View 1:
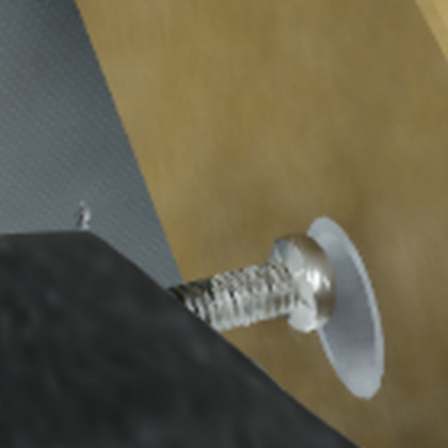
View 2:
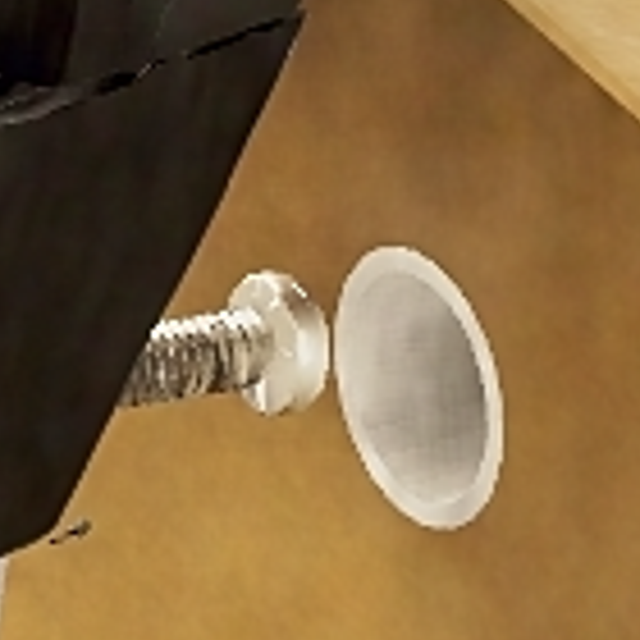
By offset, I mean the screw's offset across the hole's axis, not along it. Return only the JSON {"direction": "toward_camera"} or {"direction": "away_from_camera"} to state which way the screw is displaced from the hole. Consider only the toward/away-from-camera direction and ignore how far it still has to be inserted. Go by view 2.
{"direction": "away_from_camera"}

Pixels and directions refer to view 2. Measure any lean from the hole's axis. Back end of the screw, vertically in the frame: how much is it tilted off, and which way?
4.7°, up

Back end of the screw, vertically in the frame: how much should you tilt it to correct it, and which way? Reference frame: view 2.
4.7°, down

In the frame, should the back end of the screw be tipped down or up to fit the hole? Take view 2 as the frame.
down

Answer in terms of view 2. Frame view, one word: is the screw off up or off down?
up

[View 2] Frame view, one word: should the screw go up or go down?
down

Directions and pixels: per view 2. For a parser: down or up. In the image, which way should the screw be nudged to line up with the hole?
down
